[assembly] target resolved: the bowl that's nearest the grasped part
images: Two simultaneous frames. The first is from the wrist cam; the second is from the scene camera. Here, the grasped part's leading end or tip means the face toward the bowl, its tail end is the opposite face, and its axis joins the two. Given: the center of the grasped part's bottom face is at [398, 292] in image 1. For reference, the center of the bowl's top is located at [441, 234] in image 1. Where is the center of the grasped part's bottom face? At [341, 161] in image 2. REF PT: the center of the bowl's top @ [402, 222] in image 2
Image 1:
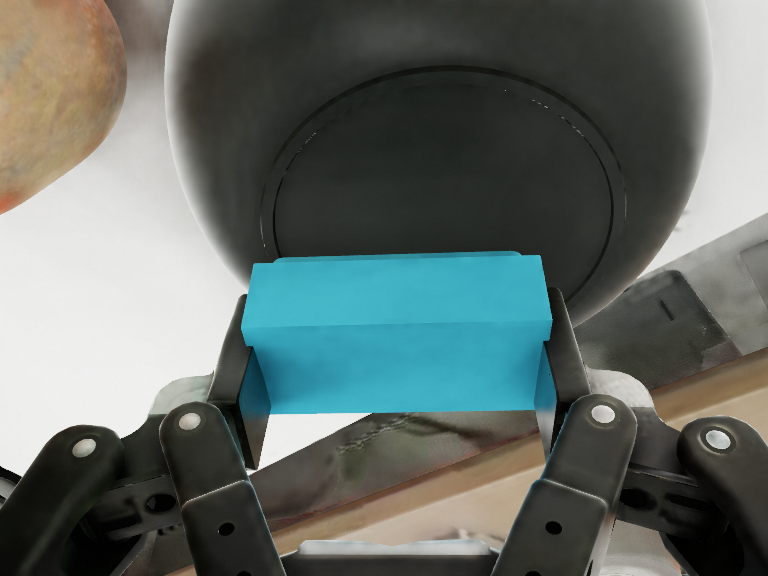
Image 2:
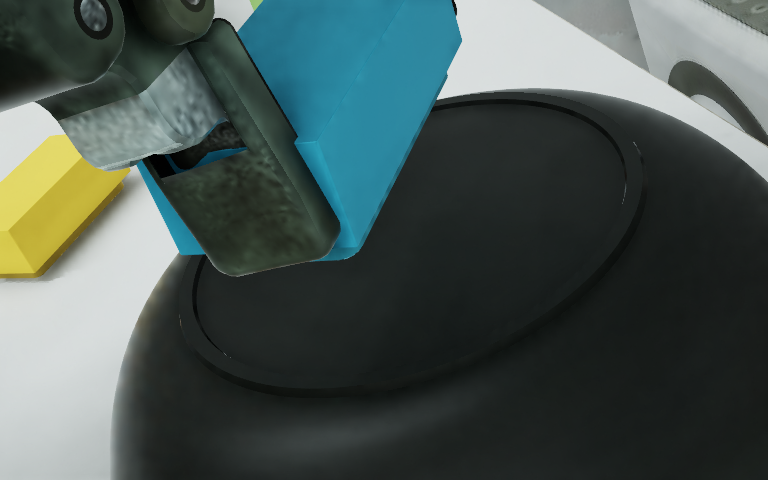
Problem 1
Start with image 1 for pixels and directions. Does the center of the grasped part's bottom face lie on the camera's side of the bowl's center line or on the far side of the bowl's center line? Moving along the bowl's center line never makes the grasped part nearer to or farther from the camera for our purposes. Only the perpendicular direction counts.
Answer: camera's side

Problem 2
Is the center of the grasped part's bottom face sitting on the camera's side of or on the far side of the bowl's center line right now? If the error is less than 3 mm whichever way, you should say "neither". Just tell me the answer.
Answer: neither
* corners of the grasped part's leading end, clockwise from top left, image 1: [269, 256], [524, 249], [516, 325], [287, 331]
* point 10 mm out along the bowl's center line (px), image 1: [442, 259]
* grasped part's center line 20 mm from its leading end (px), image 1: [398, 357]
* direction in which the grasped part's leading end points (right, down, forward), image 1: [0.02, -0.72, 0.69]
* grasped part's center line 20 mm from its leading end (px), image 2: [305, 63]
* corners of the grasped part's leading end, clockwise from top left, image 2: [330, 84], [452, 70], [356, 261], [211, 267]
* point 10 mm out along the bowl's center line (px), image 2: [386, 181]
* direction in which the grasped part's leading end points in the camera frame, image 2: [0.29, 0.79, 0.55]
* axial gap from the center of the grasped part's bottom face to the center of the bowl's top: 22.5 mm
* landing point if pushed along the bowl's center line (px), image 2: [381, 258]
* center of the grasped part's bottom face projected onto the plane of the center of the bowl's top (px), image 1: [398, 233]

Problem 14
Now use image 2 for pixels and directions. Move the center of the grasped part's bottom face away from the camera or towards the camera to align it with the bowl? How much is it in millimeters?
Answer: away, 9.4 mm

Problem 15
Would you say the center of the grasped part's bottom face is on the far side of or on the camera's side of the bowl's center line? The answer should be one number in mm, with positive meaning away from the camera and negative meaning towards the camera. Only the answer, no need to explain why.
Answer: -9.4
